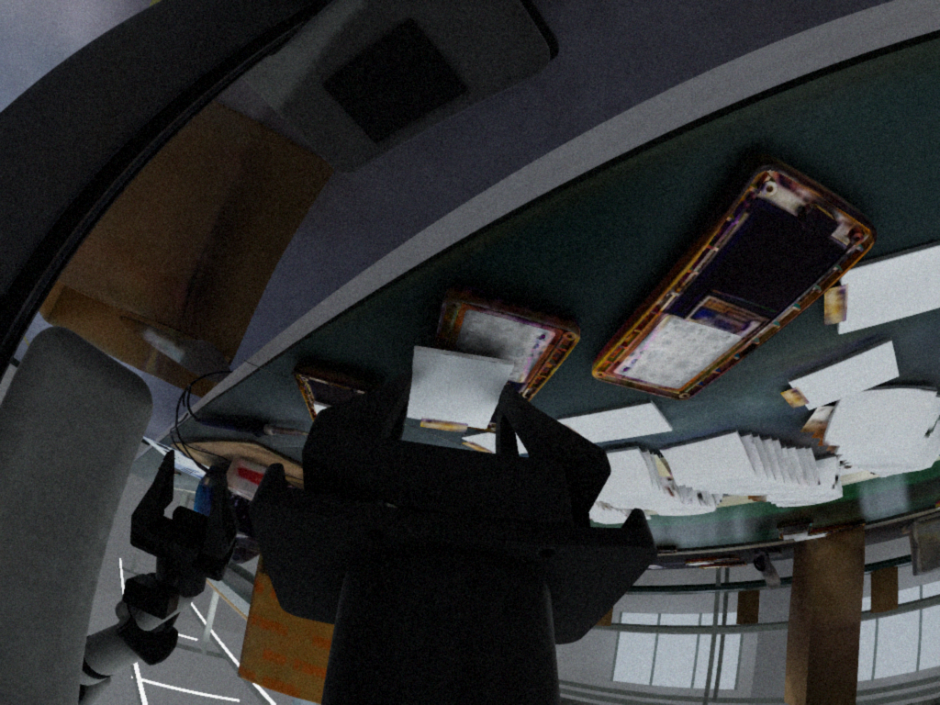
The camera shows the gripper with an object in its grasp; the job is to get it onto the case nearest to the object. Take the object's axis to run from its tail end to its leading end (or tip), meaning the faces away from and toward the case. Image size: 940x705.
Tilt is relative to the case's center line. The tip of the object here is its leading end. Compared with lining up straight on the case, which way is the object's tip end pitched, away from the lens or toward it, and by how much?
Away from the lens, 7°

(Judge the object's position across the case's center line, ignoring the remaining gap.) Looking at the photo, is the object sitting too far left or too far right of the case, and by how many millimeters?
Too far left, 11 mm

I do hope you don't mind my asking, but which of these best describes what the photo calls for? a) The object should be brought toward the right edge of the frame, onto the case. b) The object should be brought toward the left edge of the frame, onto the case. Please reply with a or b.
a

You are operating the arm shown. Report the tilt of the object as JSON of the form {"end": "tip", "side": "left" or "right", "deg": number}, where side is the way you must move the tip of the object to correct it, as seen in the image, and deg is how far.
{"end": "tip", "side": "right", "deg": 5}

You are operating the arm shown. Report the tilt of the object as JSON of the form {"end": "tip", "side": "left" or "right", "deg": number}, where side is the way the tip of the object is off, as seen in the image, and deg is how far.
{"end": "tip", "side": "left", "deg": 5}

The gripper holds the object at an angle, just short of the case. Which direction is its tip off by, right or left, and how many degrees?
Left, 5 degrees

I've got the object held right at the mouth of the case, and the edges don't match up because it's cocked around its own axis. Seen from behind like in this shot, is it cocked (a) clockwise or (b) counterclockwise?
b

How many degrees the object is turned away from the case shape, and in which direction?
2° counterclockwise

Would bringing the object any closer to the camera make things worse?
Yes

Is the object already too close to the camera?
Yes
